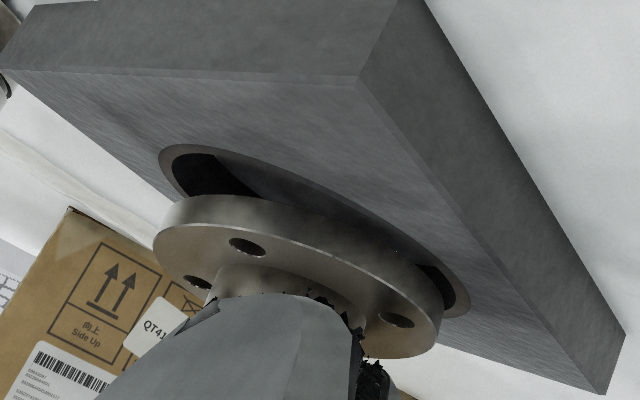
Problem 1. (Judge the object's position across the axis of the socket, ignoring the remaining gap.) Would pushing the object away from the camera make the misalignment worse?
No
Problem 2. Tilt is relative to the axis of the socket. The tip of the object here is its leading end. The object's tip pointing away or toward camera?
away
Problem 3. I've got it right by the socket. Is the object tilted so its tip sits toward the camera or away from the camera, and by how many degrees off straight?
Tip away from the camera, 8°
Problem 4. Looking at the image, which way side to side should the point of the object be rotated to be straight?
Right
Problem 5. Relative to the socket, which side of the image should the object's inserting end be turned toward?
Right
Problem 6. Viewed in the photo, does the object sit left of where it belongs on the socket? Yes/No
No
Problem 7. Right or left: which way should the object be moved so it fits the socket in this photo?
left
